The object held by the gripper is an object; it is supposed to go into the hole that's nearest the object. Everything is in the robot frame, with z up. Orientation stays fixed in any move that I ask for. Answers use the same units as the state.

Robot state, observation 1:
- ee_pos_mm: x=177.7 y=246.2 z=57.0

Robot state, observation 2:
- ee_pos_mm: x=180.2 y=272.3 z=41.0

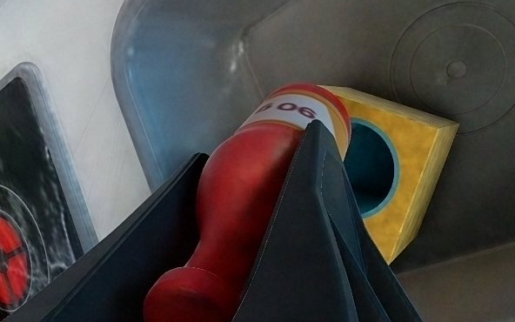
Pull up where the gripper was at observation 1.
x=177.7 y=246.2 z=57.0

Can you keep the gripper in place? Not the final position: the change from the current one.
x=0.0 y=0.0 z=0.0
